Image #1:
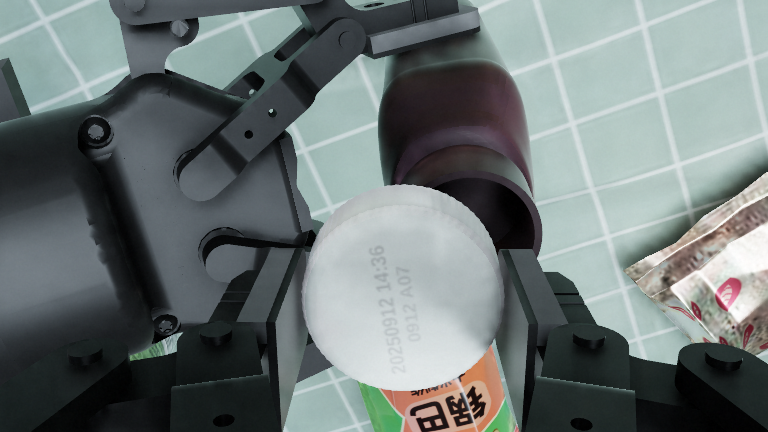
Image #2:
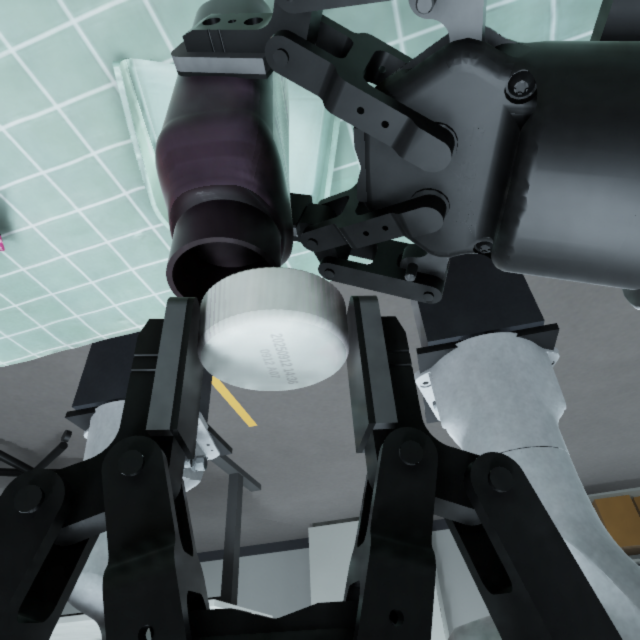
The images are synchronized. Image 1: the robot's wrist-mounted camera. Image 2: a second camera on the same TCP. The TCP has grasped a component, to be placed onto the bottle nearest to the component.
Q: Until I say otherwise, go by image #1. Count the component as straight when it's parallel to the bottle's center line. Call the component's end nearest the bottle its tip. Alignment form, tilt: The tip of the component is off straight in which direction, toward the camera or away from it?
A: The tip is off straight by 5.6° away from the camera.

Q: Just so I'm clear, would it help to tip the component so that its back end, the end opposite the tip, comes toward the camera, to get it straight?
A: No

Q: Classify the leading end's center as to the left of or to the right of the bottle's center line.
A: left
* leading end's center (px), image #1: (403, 274)
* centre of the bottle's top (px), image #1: (468, 238)
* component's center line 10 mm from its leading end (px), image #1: (402, 294)
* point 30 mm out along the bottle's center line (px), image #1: (481, 307)
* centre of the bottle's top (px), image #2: (224, 280)
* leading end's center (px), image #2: (274, 312)
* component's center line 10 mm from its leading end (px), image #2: (274, 342)
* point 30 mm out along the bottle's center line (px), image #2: (216, 361)
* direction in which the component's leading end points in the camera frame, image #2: [-0.07, -0.83, 0.55]
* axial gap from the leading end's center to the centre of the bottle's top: 14.3 mm
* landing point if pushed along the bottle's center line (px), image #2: (274, 277)
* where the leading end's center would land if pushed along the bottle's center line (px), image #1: (402, 244)
